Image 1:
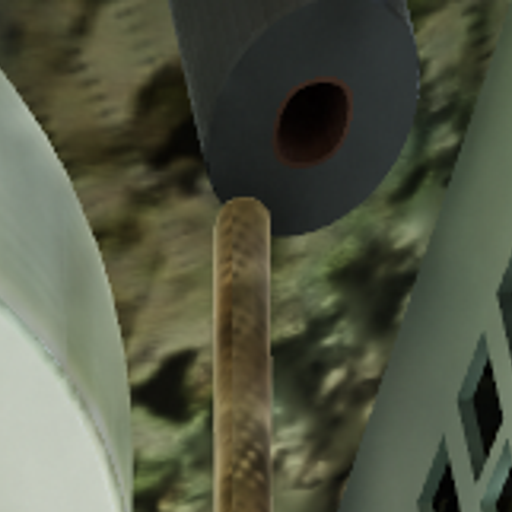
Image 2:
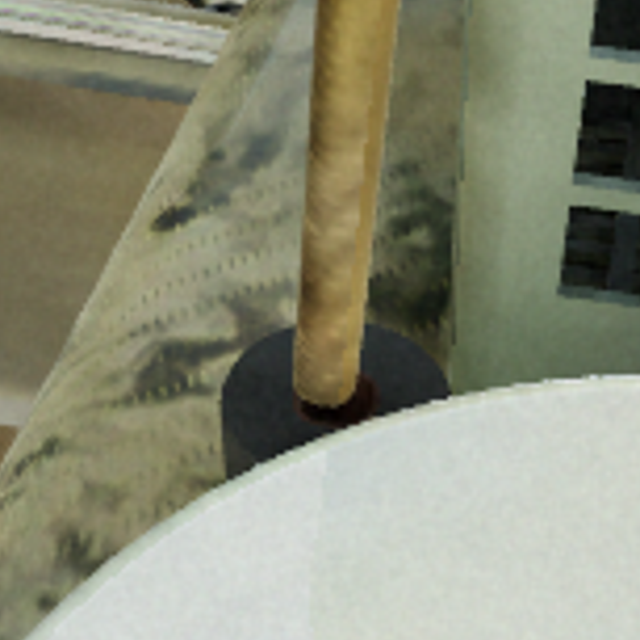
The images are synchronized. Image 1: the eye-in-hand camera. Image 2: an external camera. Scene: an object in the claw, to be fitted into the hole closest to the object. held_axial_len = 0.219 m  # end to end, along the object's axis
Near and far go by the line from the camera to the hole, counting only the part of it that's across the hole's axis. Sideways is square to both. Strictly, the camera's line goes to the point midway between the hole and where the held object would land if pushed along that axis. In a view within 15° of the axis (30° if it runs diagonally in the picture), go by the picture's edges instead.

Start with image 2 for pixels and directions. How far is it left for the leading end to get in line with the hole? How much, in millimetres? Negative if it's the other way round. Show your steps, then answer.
Leading end at (324, 384), hole at (336, 397)
Gap along the axis ≈ 10.0 mm
Pushed straight in, it lands at (325, 469)
Its miss has a component of 11.9 px left
Scale that way ≈ 11.34 px/mm
Offset = 11.9 / 11.34 = 1.0 mm
Answer: -1.0
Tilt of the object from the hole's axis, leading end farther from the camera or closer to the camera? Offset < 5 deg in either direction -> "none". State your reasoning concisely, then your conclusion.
Leading end at (324, 384)
30 mm back along its center line: (348, 116)
If it were straight, that would be at (320, 60)
The difference has a component of 48.1 px closer to the camera
At about 8.7 px/mm, that's 48.1 / 8.7 = 5.5 mm
Its back end leans asin(5.5 / 30) = 11° that way, so its leading end points farther from the camera
Answer: Farther
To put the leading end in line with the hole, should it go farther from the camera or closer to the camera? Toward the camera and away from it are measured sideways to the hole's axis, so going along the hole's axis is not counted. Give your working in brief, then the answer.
Image 2: leading end at (324, 384), hole at (336, 397)
Image 1: leading end at (241, 219), hole at (312, 123)
Let g be the gap along the axis, d the offset away from image 2's camera, and s the offset to the right in image 2
s ≈ -1.1 mm
In image 2 it looks 1.0 mm out along the axis: 0.72 g + 0.69 d = 1.0
In image 1 it looks -8.1 mm across the axis (right is positive): 0.94 d - 0.33 s = -8.1
Solving: g = 10.0 mm, d = -9.0 mm
Answer: Farther
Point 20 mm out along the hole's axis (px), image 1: (354, 298)
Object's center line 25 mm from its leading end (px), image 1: (242, 465)
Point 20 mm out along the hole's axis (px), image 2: (335, 215)
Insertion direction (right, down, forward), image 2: [-0.04, 0.62, 0.78]
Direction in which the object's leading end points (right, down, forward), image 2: [-0.11, 0.46, 0.88]
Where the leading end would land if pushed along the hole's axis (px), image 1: (221, 132)
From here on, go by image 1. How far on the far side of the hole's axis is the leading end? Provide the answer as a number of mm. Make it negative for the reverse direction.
-3.7
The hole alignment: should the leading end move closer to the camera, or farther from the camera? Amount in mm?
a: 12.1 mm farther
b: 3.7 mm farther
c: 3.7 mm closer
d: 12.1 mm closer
b
